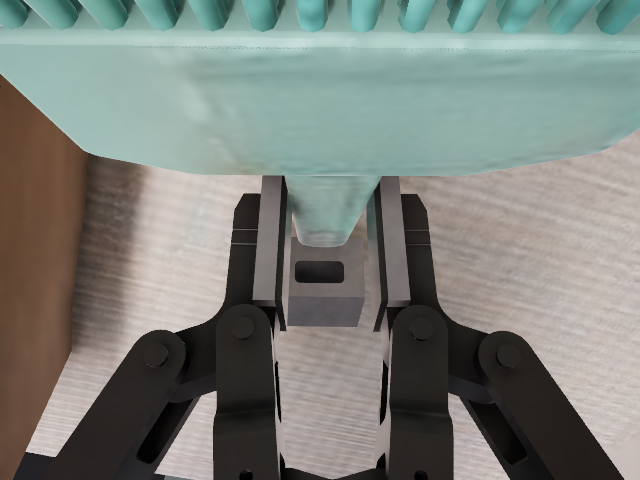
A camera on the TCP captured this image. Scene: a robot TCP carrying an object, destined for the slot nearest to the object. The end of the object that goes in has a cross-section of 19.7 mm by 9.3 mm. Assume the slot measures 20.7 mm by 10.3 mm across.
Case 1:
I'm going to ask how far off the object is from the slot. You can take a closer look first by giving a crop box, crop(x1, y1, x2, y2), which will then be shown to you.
crop(180, 50, 470, 340)
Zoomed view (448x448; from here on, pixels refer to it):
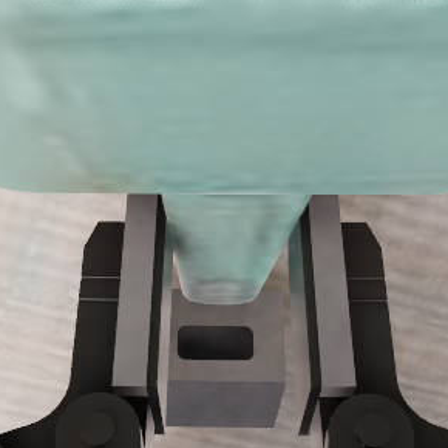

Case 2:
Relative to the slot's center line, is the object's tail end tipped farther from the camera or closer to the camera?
Closer

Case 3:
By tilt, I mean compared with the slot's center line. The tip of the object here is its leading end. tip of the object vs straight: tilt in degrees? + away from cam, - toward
+16°
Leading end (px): (220, 287)
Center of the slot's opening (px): (215, 342)
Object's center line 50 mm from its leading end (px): (229, 224)
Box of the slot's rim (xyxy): [177, 325, 253, 360]
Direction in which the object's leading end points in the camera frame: [-0.03, 0.22, 0.97]
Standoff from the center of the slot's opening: 30.7 mm
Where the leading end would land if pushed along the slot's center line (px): (215, 342)
